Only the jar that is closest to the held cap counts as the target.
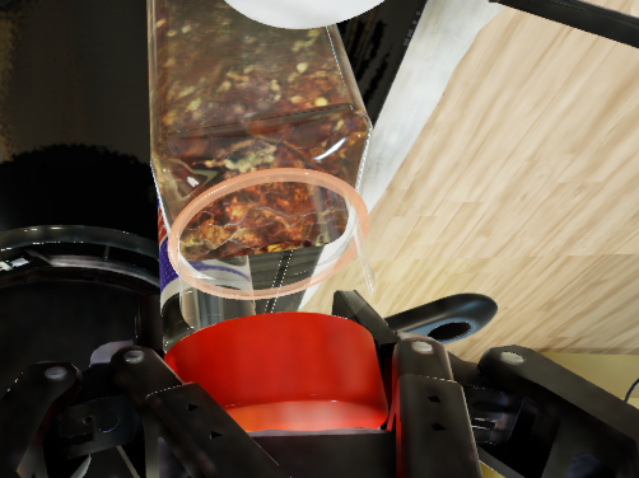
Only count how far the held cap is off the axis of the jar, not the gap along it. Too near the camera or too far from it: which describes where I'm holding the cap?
Too far from it.

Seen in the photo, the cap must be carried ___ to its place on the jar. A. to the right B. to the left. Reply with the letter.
A

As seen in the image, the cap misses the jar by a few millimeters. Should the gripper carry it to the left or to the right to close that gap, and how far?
To the right, 4.9 mm

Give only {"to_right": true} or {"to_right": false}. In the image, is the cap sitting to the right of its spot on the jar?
{"to_right": false}

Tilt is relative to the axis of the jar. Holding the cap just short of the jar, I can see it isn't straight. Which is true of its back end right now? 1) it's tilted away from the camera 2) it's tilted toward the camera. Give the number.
1
